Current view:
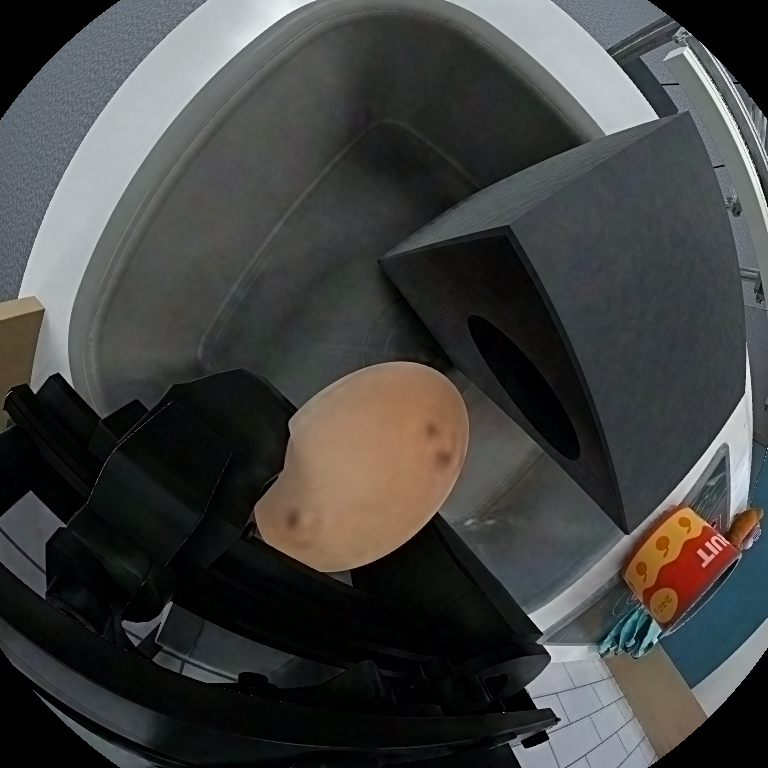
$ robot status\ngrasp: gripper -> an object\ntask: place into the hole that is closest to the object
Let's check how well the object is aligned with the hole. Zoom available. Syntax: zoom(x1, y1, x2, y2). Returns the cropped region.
zoom(130, 90, 590, 550)
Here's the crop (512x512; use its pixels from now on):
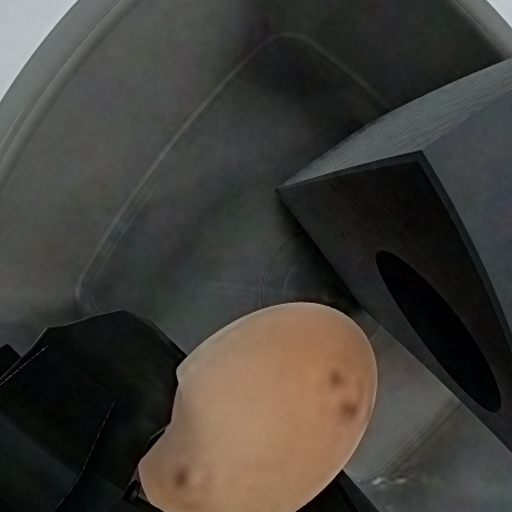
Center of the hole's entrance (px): (437, 334)
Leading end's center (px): (355, 323)
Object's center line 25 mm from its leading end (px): (263, 416)
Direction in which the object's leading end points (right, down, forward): [0.70, -0.72, 0.00]
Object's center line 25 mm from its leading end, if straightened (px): (253, 400)

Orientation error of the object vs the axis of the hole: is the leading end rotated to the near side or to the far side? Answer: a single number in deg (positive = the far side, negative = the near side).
5

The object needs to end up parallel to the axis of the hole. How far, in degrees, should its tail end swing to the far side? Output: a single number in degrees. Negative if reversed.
5

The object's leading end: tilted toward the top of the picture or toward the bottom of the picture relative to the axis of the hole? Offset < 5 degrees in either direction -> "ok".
Up

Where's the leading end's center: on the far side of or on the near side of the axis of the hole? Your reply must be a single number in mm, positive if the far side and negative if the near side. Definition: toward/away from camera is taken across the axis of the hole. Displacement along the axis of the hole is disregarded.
2.2
